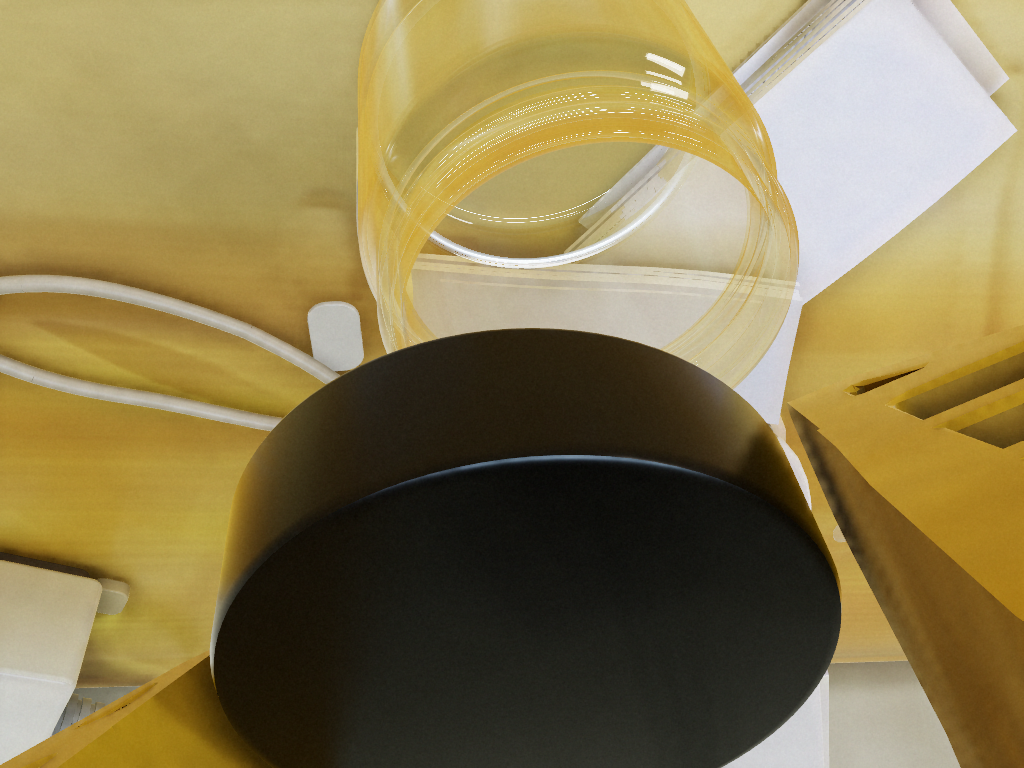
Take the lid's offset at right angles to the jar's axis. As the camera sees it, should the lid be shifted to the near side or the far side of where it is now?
the near side

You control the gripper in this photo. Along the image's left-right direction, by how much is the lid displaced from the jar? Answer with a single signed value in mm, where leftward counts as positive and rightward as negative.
+12.0 mm

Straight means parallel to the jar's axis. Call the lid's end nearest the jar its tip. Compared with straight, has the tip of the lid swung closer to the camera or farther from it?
farther
